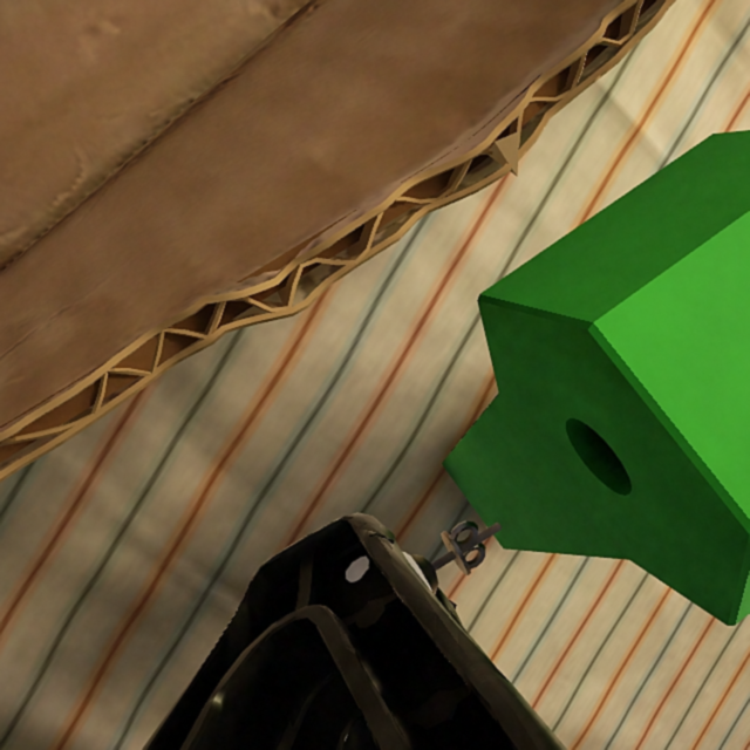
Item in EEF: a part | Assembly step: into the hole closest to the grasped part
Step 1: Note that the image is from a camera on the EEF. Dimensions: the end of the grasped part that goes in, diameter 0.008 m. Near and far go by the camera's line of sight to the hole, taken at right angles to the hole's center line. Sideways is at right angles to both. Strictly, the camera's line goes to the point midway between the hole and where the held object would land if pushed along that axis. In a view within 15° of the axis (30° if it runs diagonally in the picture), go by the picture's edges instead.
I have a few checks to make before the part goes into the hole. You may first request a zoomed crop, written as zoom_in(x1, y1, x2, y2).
zoom_in(390, 390, 680, 680)
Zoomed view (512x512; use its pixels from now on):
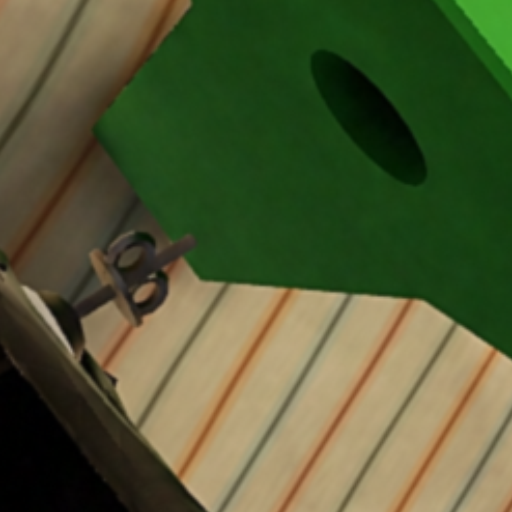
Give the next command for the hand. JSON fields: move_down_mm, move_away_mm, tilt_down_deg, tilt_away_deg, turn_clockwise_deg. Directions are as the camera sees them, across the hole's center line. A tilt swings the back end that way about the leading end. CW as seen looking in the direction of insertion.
{"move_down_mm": 0.4, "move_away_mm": -3.9, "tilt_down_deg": 5, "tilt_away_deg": 2, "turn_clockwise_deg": 0}
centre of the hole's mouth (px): [366, 117]
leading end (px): [195, 238]
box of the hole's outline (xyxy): [310, 49, 426, 185]
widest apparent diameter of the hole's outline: 170 px
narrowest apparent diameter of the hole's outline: 54 px
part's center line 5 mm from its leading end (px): [120, 285]
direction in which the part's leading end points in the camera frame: [0.86, -0.49, 0.17]
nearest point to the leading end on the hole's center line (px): [210, 235]
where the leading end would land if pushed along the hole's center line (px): [344, 125]
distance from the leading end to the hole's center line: 3.9 mm
